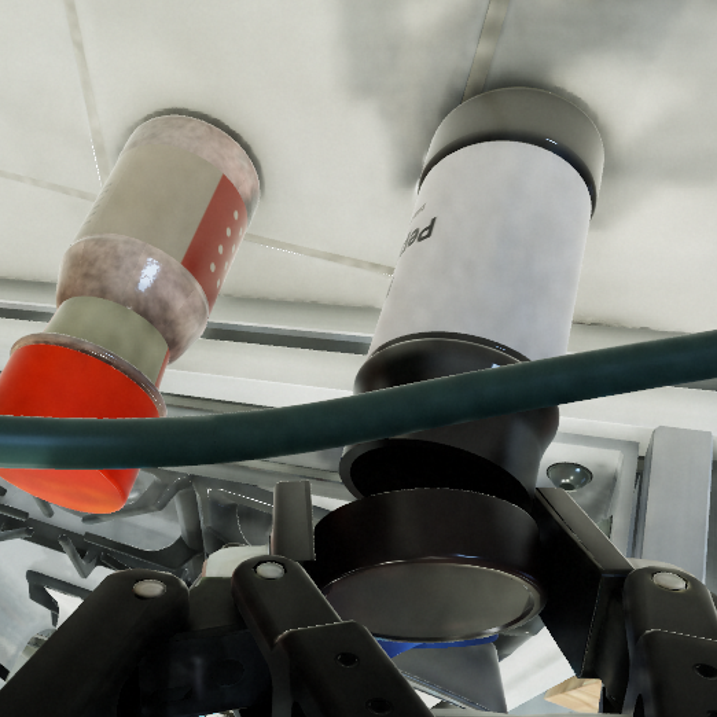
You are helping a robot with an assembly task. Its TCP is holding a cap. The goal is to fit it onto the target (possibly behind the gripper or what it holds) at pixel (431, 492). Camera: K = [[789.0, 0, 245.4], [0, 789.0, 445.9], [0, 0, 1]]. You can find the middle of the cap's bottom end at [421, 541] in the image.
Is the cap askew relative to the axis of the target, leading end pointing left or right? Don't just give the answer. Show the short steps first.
Leading end at [421, 541]
10 mm back along its center line: [424, 588]
If it were straight, that would be at [410, 586]
The difference has a component of 13.7 px right
At about 5.26 px/mm, that's 13.7 / 5.26 = 2.6 mm
Its tail end leans asin(2.6 / 10) = 15° that way, so its leading end points left
=> Left

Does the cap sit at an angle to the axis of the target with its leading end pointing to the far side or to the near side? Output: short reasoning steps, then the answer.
Leading end at [421, 541]
10 mm back along its center line: [424, 588]
If it were straight, that would be at [410, 586]
The difference has a component of 0.8 px to the near side
At about 1.79 px/mm, that's 0.8 / 1.79 = 0.4 mm
Its tail end leans asin(0.4 / 10) = 2° that way, so its leading end points to the far side
=> Far side

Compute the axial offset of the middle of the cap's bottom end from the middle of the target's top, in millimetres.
11.6 mm

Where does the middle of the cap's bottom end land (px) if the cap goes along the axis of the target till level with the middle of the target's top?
[433, 491]

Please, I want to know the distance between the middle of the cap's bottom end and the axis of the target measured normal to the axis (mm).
0.5 mm
